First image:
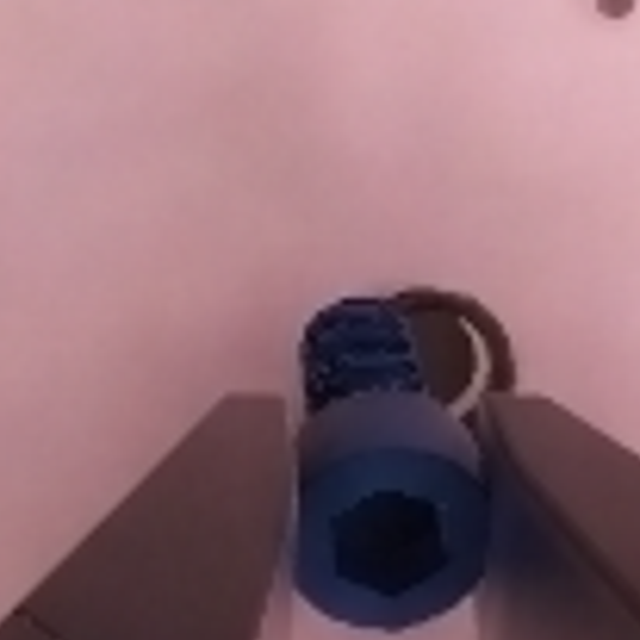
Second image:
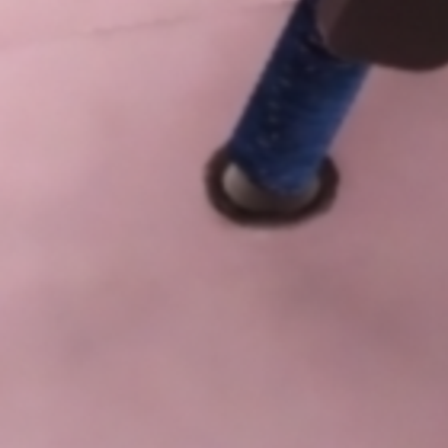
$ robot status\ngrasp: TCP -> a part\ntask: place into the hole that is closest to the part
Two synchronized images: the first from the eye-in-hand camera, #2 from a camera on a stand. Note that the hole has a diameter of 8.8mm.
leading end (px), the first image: (356, 345)
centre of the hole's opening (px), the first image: (431, 368)
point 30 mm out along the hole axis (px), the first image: (474, 406)
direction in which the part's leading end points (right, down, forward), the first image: [0.01, -0.20, 0.98]
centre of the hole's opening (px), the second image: (271, 179)
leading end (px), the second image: (267, 165)
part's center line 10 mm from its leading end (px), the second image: (311, 79)
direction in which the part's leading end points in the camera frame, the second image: [-0.30, 0.74, 0.60]
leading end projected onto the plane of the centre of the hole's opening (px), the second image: (264, 231)
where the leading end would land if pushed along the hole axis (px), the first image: (351, 338)
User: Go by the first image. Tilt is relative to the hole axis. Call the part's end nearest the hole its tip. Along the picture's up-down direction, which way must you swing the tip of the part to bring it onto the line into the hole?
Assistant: Downward
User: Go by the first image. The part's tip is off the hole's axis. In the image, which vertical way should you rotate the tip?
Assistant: Down
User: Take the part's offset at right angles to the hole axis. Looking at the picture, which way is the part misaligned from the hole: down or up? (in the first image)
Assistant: Up
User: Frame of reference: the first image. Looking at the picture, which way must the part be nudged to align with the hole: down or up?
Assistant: Down
